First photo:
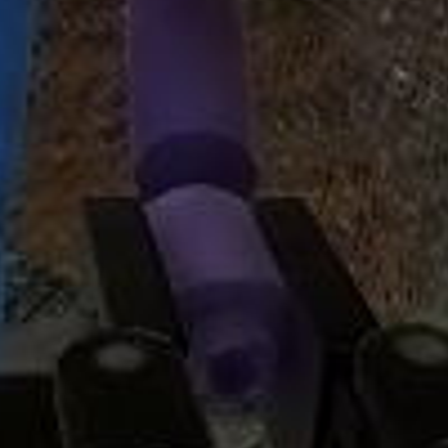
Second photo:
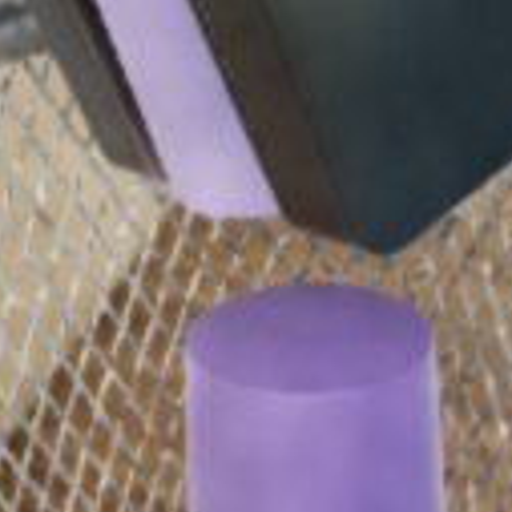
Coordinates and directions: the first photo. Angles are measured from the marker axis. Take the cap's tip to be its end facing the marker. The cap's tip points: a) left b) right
a
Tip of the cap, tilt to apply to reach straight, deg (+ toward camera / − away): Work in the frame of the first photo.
10°
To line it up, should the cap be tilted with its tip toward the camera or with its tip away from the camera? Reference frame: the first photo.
Tilt it 10° with its tip toward the camera.
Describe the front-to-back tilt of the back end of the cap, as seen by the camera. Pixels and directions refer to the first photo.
Leaning toward the camera
